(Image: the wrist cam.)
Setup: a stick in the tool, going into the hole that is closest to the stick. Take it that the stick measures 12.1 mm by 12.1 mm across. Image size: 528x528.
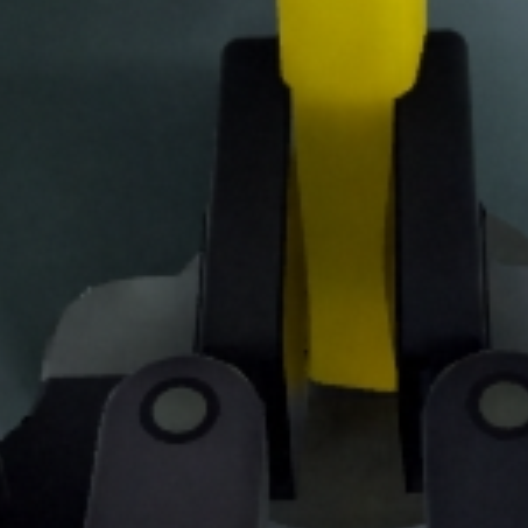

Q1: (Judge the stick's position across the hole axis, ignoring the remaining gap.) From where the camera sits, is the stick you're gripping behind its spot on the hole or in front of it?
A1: In front

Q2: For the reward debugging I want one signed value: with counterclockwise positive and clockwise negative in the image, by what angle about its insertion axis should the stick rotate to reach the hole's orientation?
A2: 9°

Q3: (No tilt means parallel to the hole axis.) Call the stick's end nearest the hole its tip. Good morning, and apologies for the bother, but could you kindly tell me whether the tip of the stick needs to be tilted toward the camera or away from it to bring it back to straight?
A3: Away

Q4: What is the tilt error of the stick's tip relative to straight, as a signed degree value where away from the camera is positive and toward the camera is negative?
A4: -6°

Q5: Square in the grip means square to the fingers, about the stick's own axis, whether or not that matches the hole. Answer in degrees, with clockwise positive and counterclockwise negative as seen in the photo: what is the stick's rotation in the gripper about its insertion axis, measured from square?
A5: +10°

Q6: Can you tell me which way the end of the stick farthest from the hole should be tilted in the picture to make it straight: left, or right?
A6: Left

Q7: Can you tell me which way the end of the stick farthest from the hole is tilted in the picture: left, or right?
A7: Right

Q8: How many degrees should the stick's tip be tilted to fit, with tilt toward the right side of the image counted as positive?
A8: 4°
